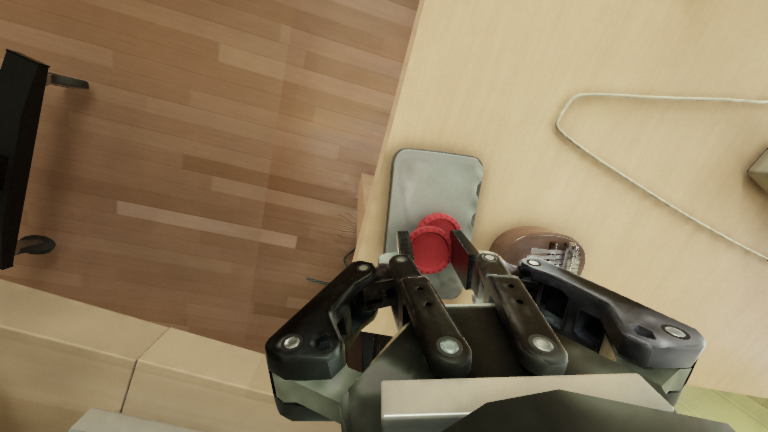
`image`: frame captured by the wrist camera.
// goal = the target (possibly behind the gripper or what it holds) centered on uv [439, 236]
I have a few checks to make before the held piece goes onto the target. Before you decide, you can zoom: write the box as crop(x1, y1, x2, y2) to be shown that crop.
crop(380, 170, 490, 280)
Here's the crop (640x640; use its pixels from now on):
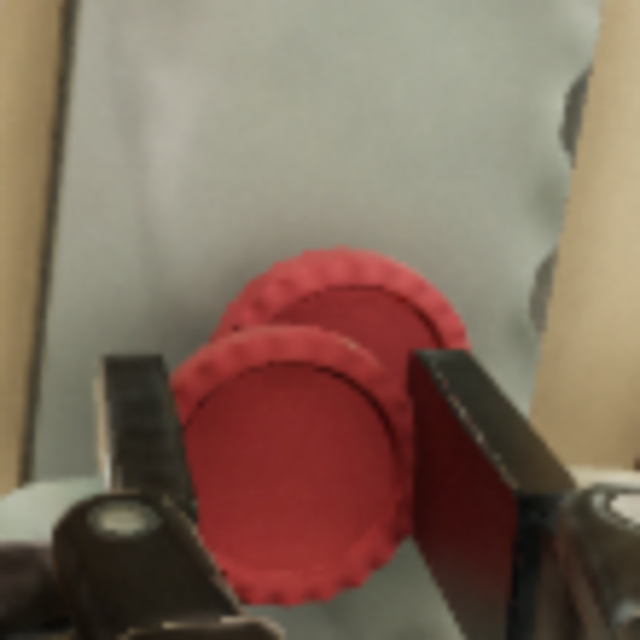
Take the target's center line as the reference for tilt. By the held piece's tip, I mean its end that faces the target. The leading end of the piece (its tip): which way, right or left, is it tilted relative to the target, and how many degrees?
Right, 4.9°
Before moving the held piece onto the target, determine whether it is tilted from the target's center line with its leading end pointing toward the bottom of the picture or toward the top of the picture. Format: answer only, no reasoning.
down
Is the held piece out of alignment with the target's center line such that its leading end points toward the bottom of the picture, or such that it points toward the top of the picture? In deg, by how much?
4.5° down
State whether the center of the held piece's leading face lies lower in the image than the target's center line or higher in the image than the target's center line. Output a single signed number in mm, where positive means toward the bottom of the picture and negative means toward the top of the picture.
+5.9
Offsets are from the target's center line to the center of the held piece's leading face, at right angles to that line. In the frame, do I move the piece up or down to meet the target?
up
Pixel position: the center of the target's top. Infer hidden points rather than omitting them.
[345, 389]
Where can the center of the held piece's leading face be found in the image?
[276, 457]
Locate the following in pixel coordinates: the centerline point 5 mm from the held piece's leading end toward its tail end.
[284, 470]
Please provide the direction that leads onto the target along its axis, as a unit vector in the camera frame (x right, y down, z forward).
[-0.09, -0.25, 0.96]
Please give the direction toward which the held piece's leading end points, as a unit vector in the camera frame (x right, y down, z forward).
[-0.01, -0.18, 0.98]
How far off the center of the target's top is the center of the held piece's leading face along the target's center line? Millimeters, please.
5.9 mm
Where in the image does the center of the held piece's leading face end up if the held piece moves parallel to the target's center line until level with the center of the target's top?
[263, 438]
